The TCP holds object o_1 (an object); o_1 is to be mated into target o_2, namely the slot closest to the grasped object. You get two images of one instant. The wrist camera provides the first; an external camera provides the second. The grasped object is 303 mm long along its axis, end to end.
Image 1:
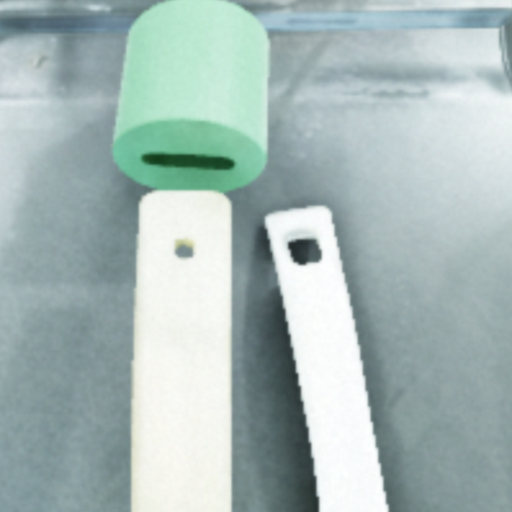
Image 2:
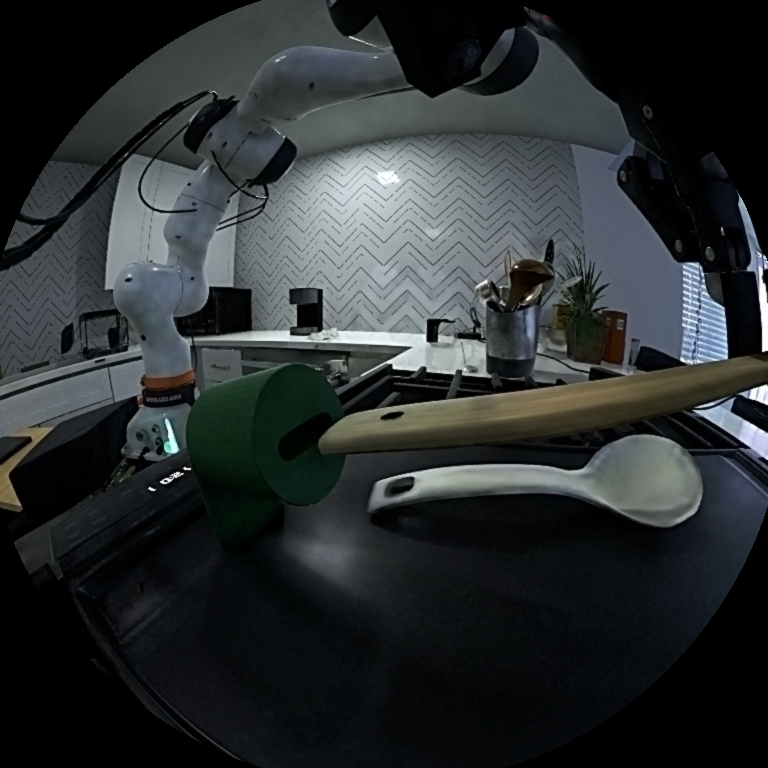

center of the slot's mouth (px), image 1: [187, 161]
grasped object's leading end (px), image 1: [184, 194]
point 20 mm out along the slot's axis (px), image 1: [182, 221]
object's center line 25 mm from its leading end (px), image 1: [184, 276]
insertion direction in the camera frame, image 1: [0.11, -0.91, 0.41]
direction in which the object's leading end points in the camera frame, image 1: [0.04, -0.92, 0.40]
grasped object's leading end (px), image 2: [337, 432]
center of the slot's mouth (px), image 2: [308, 434]
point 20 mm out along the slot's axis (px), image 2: [362, 430]
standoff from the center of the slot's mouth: 11.4 mm
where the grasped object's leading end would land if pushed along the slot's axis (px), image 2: [308, 433]
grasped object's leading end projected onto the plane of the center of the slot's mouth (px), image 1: [187, 161]
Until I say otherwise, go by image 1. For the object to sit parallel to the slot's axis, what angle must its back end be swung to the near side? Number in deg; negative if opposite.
+1
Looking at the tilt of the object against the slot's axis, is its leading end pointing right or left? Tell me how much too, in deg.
4° left
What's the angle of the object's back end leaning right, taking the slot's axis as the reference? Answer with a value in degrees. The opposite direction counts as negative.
+4
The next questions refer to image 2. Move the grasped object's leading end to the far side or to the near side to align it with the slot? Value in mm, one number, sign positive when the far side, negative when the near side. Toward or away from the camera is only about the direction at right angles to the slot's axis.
+0.1
